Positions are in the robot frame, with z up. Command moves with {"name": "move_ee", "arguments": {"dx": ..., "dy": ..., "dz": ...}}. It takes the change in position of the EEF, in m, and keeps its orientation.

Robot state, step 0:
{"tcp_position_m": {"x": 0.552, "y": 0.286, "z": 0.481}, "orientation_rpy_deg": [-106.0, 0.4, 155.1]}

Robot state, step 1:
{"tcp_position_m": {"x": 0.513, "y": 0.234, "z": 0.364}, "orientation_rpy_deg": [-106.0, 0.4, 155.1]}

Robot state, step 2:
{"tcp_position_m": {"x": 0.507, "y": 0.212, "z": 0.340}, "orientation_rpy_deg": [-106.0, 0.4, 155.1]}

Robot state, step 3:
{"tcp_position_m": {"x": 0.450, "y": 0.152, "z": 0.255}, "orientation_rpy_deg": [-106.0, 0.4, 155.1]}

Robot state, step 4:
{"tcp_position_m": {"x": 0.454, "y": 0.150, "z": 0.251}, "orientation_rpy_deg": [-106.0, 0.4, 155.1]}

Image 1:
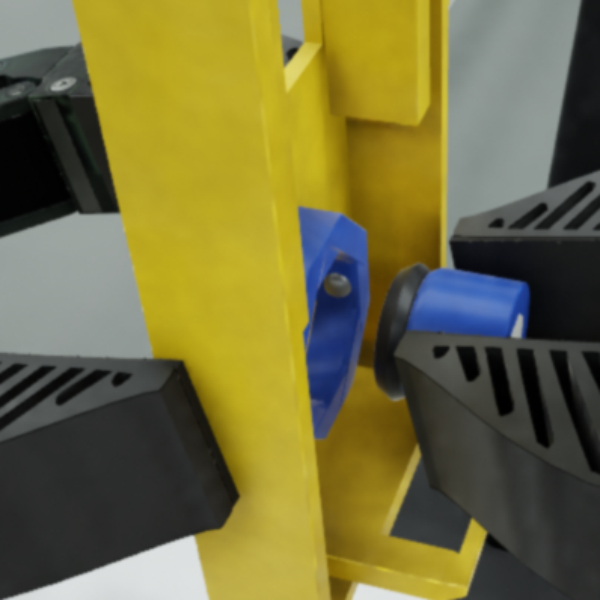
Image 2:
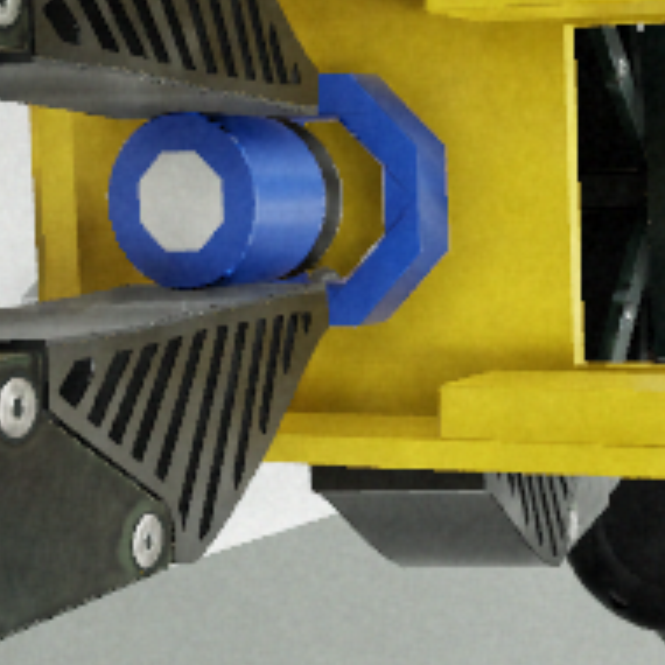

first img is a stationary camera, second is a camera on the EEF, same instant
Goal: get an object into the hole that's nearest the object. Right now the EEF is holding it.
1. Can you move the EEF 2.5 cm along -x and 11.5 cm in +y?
{"name": "move_ee", "arguments": {"dx": -0.025, "dy": 0.115, "dz": 0.000}}
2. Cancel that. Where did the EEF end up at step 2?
{"x": 0.507, "y": 0.212, "z": 0.340}
